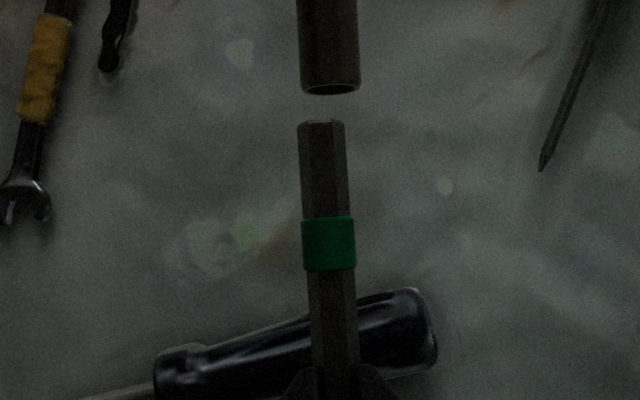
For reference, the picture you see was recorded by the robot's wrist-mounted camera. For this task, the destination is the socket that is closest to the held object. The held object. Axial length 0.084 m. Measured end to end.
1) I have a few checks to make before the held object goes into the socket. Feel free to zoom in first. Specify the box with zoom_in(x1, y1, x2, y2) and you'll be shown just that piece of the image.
zoom_in(210, 70, 470, 330)
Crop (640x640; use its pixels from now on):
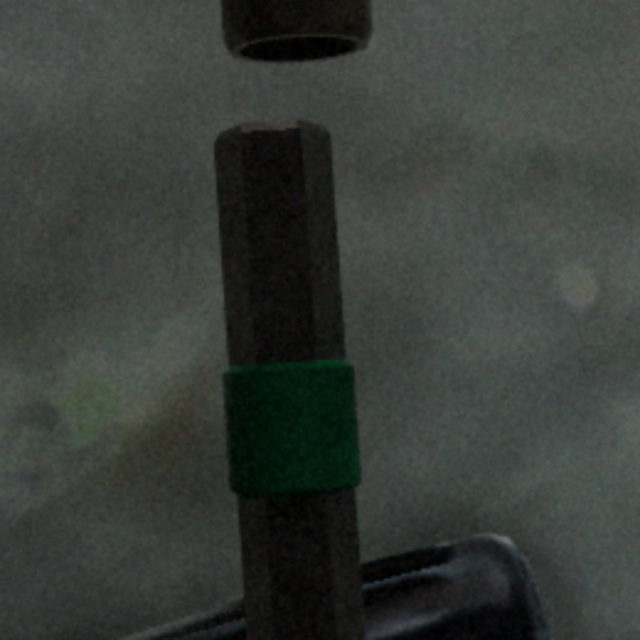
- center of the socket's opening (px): (298, 48)
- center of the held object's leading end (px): (271, 128)
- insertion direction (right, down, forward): [-0.05, -1.00, 0.01]
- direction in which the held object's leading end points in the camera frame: [-0.07, -1.00, 0.03]
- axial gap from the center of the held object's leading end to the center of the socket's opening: 7 mm
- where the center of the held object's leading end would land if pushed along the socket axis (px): (266, 37)
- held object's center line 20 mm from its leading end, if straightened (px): (285, 382)
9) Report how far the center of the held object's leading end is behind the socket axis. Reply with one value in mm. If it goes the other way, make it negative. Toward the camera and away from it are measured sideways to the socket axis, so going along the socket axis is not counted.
-5
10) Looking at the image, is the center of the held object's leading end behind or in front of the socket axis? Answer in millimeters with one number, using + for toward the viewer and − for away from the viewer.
5
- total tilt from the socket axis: 1°
